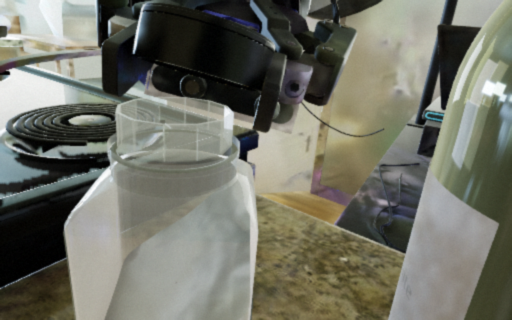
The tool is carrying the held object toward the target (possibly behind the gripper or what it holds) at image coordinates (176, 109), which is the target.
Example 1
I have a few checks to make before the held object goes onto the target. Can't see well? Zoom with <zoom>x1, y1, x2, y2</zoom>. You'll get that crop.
<zoom>20, 0, 320, 300</zoom>
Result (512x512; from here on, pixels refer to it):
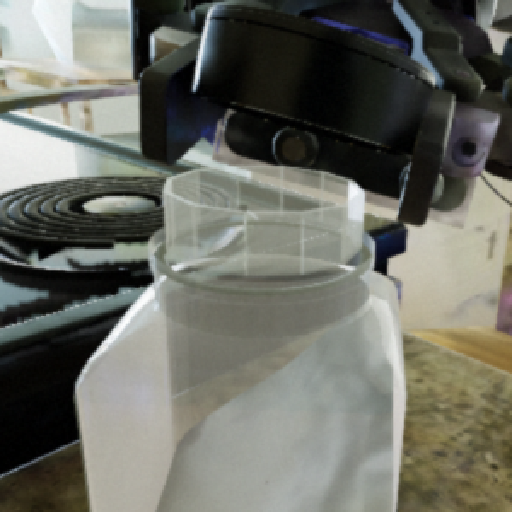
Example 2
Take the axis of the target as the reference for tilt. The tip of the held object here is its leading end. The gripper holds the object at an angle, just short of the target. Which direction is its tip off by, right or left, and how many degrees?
Left, 12.8 degrees
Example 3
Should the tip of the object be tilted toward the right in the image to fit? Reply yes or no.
yes
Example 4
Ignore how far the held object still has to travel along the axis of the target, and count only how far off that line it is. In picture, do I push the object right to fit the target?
No
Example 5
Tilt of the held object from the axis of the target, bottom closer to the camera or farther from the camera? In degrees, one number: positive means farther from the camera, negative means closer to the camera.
-10.7
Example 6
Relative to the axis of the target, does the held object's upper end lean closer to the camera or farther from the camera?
Farther
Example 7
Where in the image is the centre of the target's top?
(266,186)
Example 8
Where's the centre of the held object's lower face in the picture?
(306,128)
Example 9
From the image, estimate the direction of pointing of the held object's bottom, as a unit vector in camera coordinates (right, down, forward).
[-0.26, 0.96, 0.14]
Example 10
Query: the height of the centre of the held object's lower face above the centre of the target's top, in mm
14.7 mm
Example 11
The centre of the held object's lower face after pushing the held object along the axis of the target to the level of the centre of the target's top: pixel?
(305,187)
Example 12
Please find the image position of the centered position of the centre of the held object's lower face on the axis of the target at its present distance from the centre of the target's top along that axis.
(266,126)
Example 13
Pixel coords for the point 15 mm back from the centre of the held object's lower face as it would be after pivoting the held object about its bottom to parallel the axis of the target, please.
(308,63)
